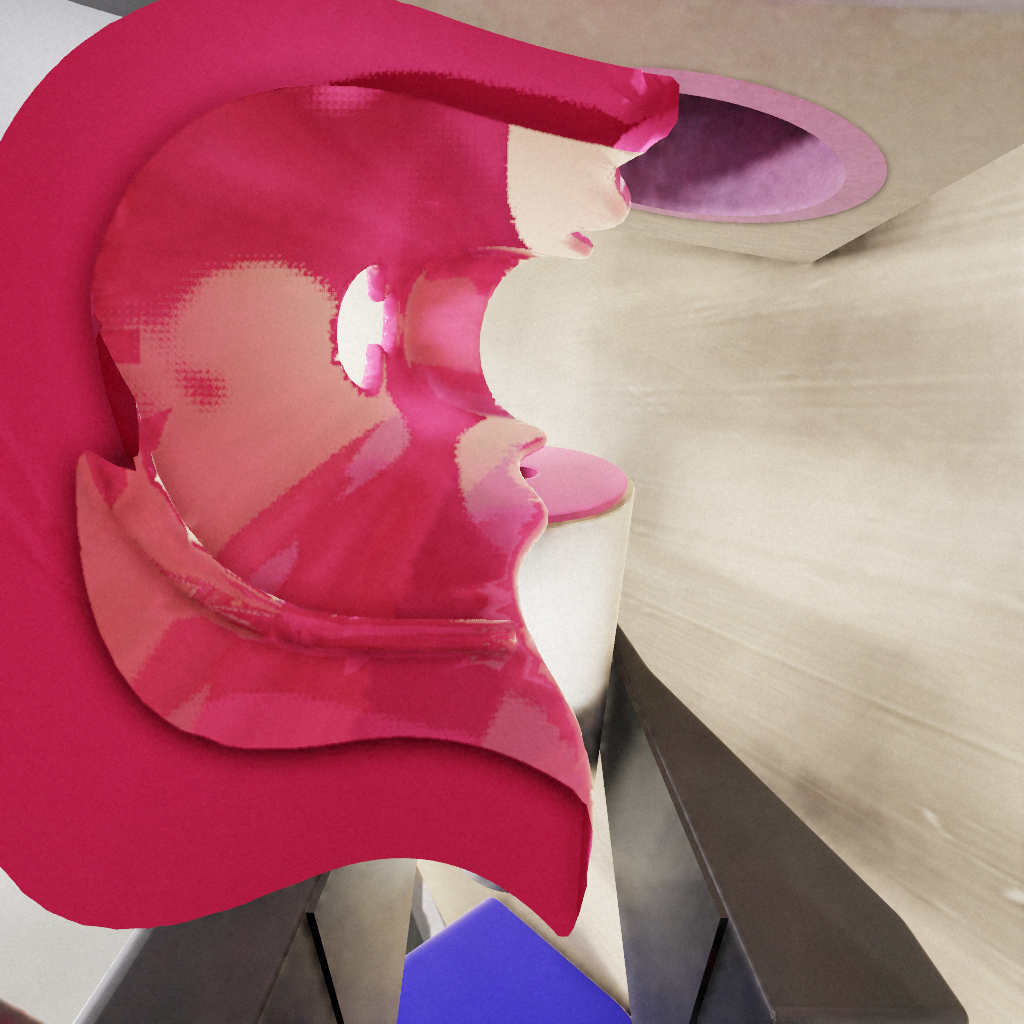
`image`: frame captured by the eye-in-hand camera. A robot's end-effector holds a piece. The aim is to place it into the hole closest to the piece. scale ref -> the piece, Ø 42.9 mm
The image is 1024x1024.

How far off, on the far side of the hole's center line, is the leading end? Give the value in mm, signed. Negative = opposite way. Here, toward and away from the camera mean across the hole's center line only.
-7.1
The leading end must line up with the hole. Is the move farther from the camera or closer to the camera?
Farther
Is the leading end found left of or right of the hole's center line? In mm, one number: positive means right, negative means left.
-11.6
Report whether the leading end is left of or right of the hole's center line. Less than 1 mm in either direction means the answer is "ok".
Left
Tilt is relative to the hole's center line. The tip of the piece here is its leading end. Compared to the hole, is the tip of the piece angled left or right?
Left.
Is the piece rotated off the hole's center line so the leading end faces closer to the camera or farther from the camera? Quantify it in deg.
1° farther
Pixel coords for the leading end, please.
(518, 471)
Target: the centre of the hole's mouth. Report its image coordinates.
(669, 169)
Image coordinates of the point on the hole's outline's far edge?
(649, 206)
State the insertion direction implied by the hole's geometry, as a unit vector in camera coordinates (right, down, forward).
[0.20, -0.87, -0.44]
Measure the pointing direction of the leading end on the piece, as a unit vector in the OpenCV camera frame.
[0.01, -0.91, -0.41]
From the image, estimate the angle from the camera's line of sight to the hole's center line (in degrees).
75
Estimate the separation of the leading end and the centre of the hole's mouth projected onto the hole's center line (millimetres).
49.9
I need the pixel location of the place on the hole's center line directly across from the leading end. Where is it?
(579, 474)
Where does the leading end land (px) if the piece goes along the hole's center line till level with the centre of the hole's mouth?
(594, 136)
